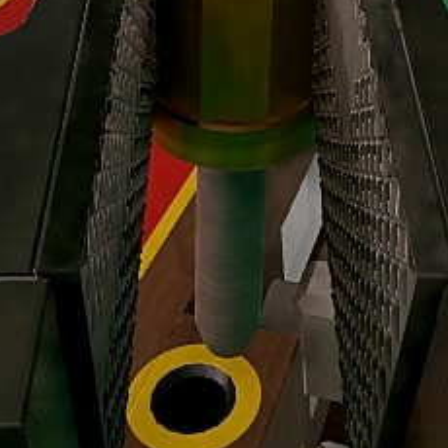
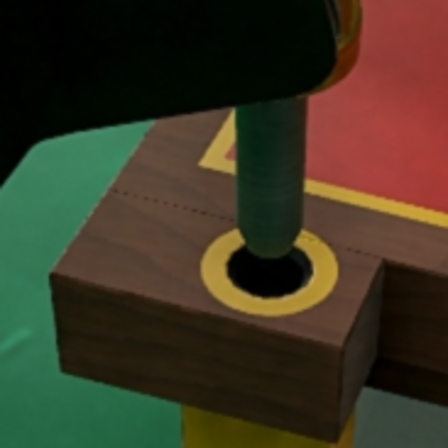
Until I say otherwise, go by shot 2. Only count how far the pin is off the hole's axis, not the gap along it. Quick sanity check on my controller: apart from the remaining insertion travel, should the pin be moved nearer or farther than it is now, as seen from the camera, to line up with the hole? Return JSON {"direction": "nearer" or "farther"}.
{"direction": "farther"}
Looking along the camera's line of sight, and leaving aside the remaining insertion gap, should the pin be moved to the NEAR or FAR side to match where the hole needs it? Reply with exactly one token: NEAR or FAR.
FAR
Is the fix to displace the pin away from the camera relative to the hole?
Yes
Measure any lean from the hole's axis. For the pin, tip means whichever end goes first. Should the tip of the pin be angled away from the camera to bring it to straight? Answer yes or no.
no
